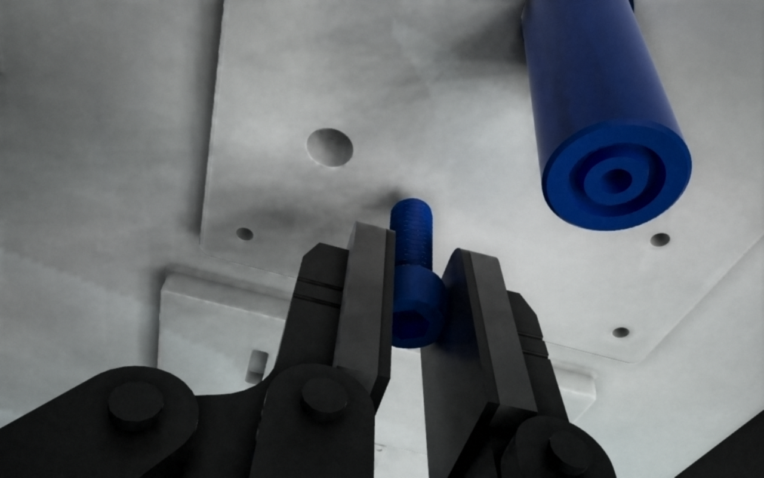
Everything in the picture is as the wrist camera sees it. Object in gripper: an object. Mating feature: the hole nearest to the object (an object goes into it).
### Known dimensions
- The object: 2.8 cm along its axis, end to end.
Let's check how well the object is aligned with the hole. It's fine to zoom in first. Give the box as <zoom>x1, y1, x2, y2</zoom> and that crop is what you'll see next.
<zoom>230, 20, 580, 370</zoom>
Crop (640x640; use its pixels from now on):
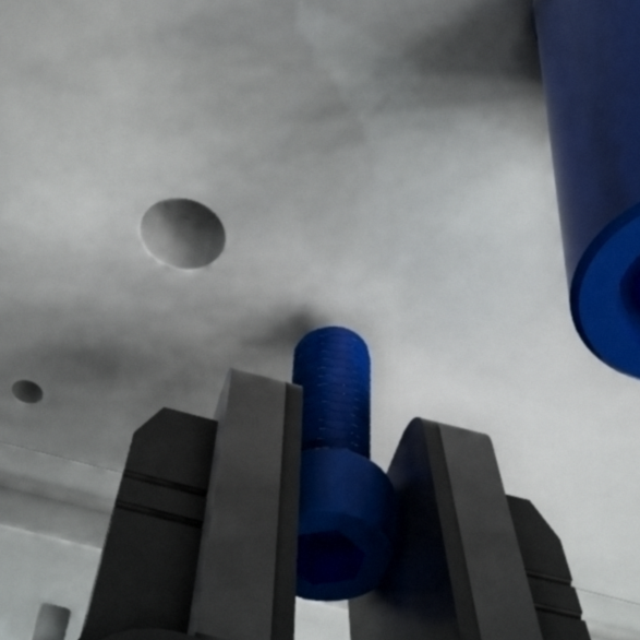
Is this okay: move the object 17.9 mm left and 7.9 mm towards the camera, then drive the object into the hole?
Not yet. Swing the object's rear end 2° left, pivoting on its leading end. Then make that move, and guide it straight in.
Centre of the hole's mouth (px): (182, 235)
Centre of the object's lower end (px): (332, 356)
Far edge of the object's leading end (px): (325, 384)
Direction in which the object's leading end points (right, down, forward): [0.06, -0.68, 0.73]
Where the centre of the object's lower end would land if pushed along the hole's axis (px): (335, 321)
